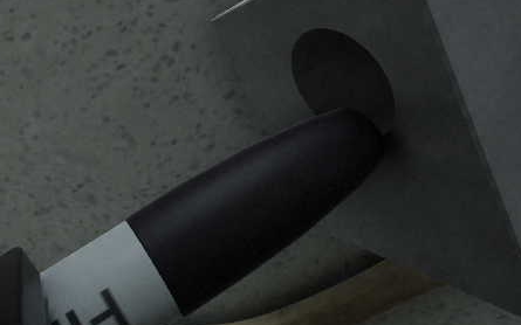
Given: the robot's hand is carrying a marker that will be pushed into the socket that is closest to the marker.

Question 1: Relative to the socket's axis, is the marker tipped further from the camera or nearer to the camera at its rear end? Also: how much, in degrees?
1 deg further
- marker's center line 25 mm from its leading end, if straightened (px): [263, 198]
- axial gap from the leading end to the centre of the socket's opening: 2 mm
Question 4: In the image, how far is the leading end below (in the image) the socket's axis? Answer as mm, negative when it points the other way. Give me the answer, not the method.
11
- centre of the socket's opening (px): [337, 86]
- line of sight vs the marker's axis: 56 deg
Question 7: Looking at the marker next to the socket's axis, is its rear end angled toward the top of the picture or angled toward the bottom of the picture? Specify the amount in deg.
1 deg up
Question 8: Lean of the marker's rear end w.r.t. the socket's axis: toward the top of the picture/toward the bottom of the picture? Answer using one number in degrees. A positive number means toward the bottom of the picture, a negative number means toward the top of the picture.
-1
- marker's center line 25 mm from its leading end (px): [262, 197]
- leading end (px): [359, 134]
